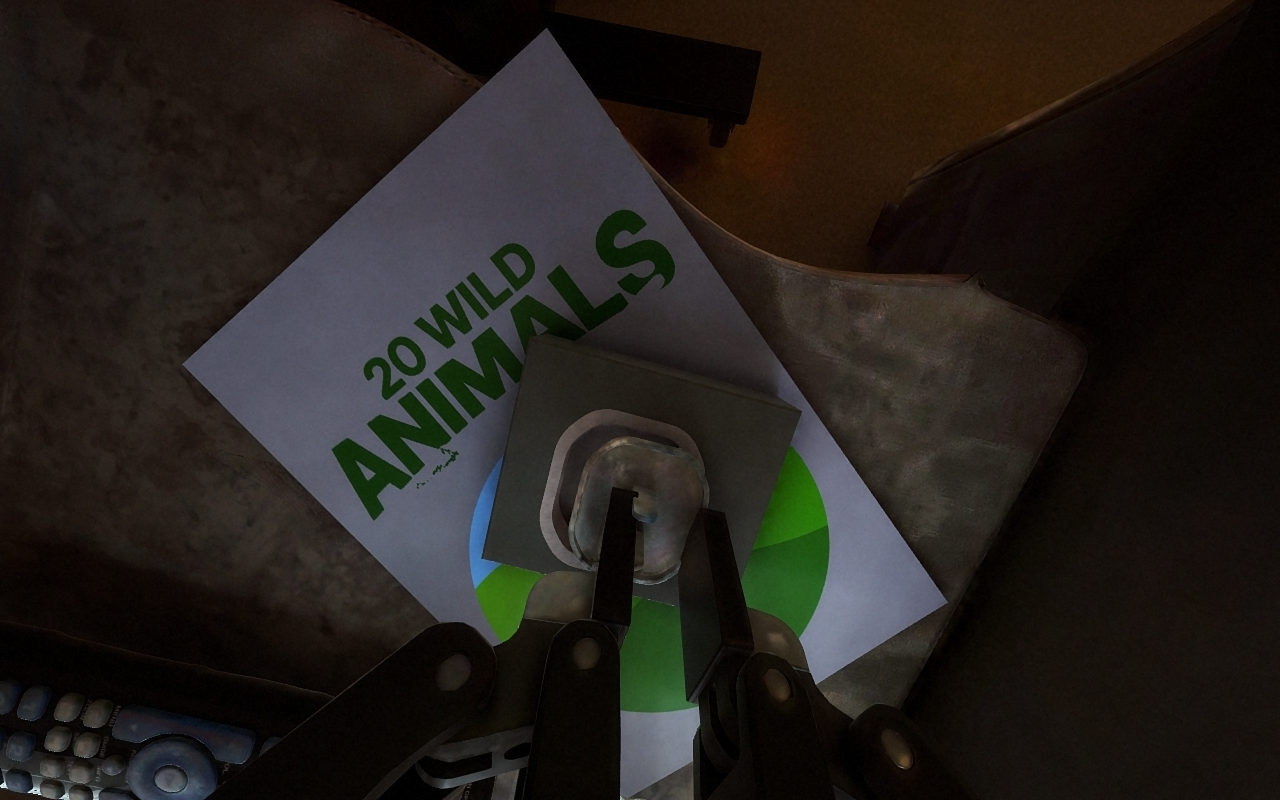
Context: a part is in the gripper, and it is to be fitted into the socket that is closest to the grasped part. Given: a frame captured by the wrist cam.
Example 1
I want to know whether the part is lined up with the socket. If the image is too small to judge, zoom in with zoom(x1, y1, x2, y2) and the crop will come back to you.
zoom(520, 360, 850, 690)
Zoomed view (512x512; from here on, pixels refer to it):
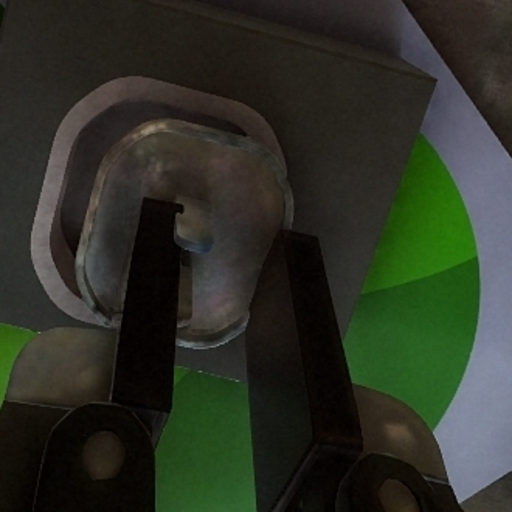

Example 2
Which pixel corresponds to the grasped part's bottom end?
[183, 231]

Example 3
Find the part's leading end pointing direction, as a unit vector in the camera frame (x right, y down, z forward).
[0.00, -0.21, 0.98]

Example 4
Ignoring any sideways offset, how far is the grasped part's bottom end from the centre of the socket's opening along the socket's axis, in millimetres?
7.0 mm

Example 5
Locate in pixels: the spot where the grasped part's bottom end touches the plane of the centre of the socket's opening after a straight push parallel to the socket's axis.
[183, 214]

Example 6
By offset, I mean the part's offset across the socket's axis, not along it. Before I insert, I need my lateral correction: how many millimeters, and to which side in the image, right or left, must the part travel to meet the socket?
4.9 mm, left

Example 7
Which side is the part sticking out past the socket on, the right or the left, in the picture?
right

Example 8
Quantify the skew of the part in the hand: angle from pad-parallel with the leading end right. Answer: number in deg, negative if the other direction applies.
2

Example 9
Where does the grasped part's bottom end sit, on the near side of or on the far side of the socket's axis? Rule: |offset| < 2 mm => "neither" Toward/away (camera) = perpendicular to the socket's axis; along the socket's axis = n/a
neither

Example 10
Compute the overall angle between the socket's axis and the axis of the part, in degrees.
1
